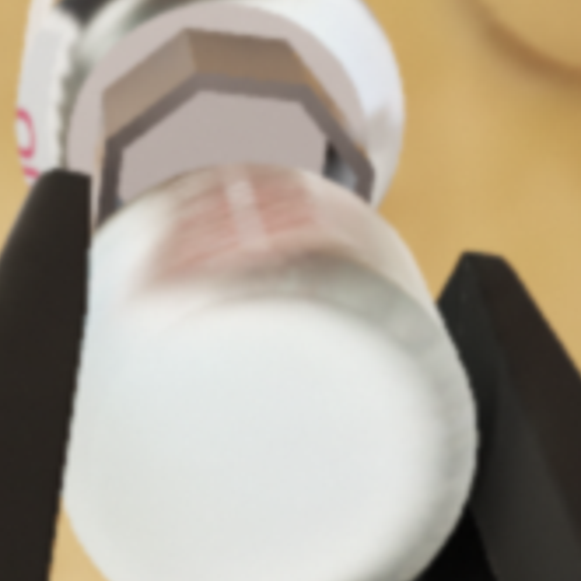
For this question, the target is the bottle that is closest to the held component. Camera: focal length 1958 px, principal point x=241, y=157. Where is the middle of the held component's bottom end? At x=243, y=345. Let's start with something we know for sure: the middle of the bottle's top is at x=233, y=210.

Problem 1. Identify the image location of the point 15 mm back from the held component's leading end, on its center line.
x=263, y=428
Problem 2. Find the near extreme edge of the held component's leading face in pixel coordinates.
x=200, y=166
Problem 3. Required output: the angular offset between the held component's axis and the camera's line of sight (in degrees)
21
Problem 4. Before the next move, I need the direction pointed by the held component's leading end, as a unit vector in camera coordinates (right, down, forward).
[-0.08, -0.26, 0.96]
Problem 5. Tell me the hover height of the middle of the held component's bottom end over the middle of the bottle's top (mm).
9.8
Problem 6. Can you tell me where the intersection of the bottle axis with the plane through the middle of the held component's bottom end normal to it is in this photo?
x=244, y=250
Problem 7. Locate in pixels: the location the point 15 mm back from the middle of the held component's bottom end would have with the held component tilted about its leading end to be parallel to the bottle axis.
x=261, y=429
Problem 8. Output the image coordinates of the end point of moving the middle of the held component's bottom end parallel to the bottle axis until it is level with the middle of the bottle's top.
x=232, y=299
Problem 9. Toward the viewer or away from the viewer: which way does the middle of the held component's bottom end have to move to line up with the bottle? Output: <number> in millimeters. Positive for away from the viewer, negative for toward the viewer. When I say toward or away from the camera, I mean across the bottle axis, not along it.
-6.8
